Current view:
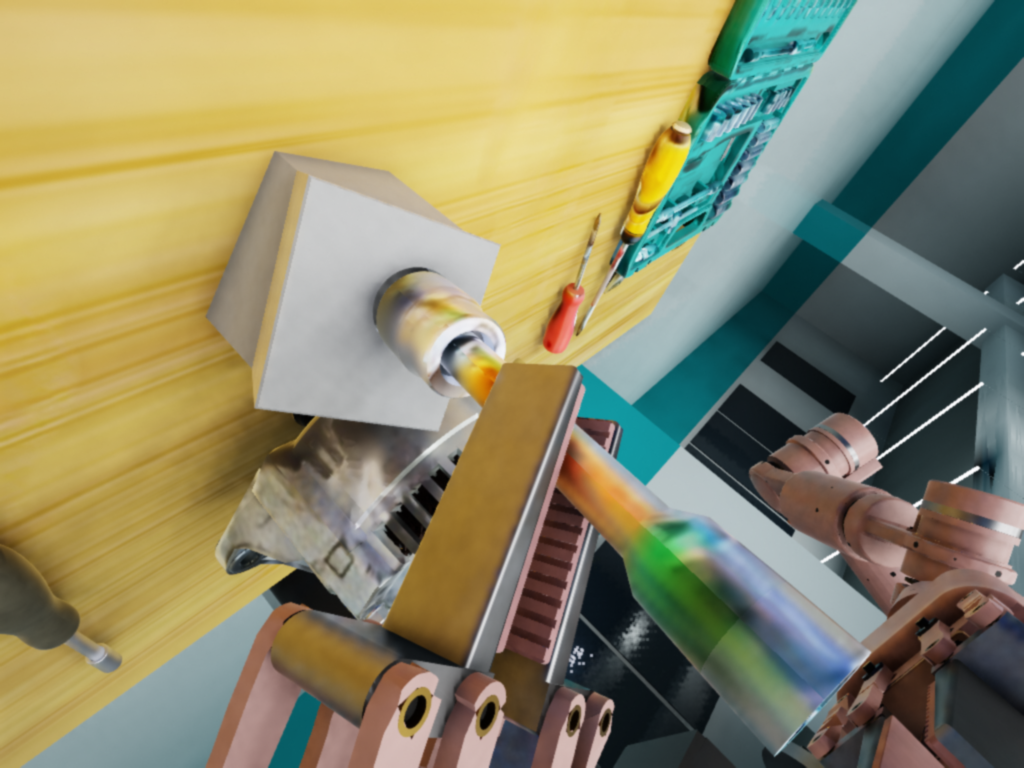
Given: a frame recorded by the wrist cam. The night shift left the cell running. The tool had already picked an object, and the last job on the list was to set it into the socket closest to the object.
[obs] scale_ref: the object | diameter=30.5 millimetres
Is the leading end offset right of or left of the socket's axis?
left
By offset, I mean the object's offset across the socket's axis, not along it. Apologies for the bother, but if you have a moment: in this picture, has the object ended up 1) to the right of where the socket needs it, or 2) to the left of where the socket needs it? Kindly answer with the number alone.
2
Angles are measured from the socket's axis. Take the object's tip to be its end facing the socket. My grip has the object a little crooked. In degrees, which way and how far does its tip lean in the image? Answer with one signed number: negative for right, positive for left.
6°
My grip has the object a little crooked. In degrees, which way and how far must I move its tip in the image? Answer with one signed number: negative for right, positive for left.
-6°
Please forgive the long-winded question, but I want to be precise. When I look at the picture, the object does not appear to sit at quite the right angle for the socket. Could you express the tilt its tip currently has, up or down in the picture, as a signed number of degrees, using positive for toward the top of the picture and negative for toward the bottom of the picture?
+7°
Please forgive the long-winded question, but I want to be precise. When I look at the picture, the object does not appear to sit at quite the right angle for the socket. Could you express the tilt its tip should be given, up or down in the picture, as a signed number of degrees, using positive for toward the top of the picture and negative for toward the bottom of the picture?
-7°
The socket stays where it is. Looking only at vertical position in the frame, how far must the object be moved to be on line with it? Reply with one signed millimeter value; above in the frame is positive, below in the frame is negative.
-1.7 mm
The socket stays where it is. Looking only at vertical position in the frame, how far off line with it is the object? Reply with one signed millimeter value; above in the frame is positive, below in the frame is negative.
+1.7 mm
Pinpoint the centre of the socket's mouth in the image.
(417, 311)
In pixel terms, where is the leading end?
(418, 313)
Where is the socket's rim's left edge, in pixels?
(372, 316)
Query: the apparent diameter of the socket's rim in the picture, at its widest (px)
87
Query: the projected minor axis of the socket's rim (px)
83
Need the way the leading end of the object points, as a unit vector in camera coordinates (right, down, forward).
[-0.53, -0.47, 0.71]
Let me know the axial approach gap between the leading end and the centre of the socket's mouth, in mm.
8.9
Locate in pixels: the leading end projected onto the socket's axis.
(424, 317)
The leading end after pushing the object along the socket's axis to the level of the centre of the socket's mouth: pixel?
(411, 307)
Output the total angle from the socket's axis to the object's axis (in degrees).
10
